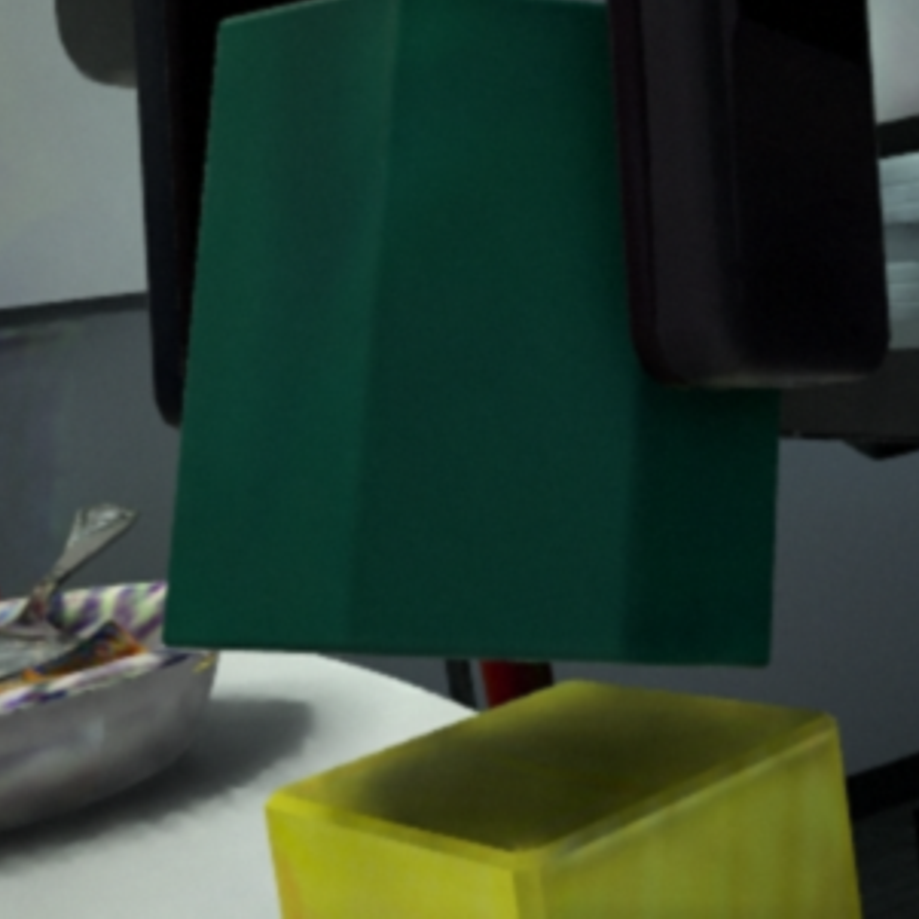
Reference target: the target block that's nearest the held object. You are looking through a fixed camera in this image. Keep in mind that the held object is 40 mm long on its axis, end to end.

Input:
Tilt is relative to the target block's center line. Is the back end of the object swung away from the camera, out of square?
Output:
Yes

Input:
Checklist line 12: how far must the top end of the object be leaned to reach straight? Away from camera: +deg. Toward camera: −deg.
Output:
-13°

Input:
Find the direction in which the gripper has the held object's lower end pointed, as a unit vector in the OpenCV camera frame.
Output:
[-0.03, 0.98, -0.18]

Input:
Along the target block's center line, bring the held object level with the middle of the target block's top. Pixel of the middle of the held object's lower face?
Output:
(491, 785)

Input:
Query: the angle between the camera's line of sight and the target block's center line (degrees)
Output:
74°

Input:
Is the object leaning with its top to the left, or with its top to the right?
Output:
Top to the right

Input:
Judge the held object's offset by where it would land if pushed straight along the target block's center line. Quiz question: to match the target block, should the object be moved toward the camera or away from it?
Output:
Away from it

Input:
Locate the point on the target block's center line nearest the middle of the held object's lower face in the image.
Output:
(533, 631)

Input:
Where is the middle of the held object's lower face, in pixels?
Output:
(472, 658)

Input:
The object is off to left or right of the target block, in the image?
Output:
Left

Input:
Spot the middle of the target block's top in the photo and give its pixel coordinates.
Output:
(551, 752)

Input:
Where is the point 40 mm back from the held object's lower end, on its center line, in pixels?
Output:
(509, 88)

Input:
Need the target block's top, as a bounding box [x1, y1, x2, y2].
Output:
[249, 674, 851, 864]

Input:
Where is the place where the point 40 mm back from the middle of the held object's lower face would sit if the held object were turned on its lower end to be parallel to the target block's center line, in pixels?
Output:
(382, 59)

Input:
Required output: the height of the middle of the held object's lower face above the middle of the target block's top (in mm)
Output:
8.8 mm
